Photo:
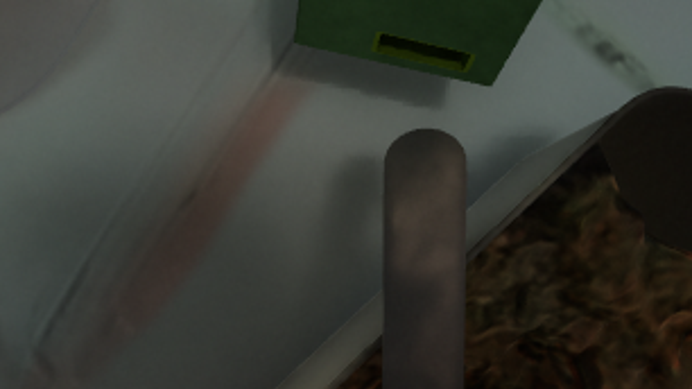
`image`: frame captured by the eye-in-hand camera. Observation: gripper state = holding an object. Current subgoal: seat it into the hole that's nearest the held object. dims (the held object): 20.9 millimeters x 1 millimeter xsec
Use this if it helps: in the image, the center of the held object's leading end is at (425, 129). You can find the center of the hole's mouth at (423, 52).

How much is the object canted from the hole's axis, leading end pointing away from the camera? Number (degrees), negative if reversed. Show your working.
If it were straight, the object would be seen about 48° from end-on
It's seen about 50° from end-on
Its tail end leans 50 - 48 = 2° away from the camera, so its leading end points towards the camera
So: -2
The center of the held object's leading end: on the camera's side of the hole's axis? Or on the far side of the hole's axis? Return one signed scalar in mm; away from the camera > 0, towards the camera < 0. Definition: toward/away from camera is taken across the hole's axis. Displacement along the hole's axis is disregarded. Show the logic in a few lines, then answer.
Leading end at (425, 129), hole at (423, 52)
Gap along the axis ≈ 24.8 mm
Pushed straight in, it lands at (425, 60)
Its miss has a component of 7.2 px away from the camera
Scale that way ≈ 2.97 px/mm
Offset = 7.2 / 2.97 = 2.4 mm
So: 2.4
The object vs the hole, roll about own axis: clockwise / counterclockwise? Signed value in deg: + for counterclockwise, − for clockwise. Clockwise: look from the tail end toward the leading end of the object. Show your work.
Across its leading end, its midline runs from (404, 129) to (445, 128)
Matched to the hole, that would run from (405, 125) to (444, 133)
So it's rolled about 19° counterclockwise
So: 19
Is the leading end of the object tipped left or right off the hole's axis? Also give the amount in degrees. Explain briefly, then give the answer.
Leading end at (425, 129)
50 mm back along its center line: (423, 308)
If it were straight, that would be at (425, 306)
The difference has a component of 1.6 px left
At about 4.51 px/mm, that's 1.6 / 4.51 = 0.4 mm
Its tail end leans asin(0.4 / 50) = 0° that way
So: 0°
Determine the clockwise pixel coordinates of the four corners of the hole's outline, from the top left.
(381, 33), (471, 54), (463, 71), (375, 51)
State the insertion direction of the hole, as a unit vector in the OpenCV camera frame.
[0.05, -0.91, 0.40]
